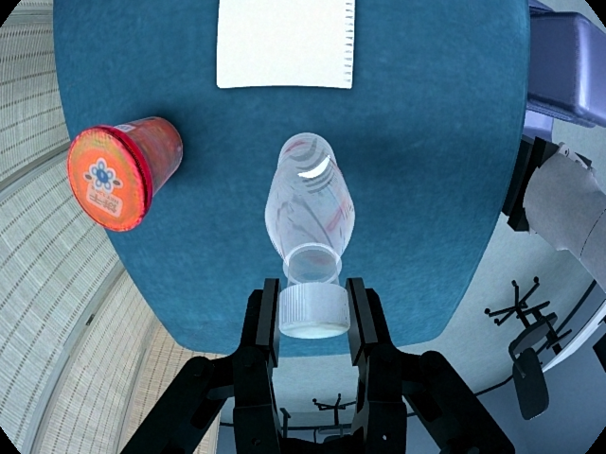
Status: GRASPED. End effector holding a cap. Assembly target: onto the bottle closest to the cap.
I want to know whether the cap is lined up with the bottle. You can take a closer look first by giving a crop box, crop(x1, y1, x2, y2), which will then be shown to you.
crop(240, 230, 370, 360)
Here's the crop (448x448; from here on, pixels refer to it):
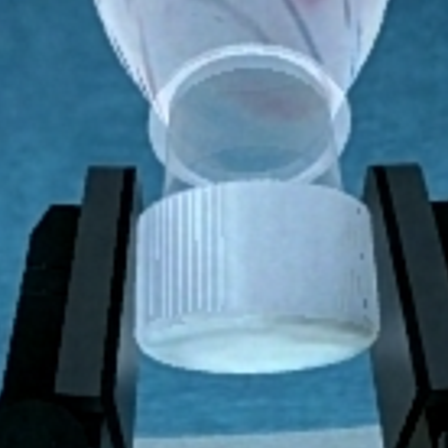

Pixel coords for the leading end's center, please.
[254, 227]

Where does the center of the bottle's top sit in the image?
[249, 131]

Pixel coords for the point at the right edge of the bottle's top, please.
[351, 126]

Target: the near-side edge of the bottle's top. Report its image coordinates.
[245, 51]

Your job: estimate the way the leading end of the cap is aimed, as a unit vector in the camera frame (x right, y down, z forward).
[-0.01, -0.79, 0.61]

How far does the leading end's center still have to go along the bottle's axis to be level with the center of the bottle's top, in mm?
20 mm

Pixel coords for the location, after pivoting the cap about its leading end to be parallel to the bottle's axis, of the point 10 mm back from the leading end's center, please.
[256, 284]

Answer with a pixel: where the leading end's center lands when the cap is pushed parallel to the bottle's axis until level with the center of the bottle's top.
[249, 131]

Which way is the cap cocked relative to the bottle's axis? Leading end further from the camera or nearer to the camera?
nearer
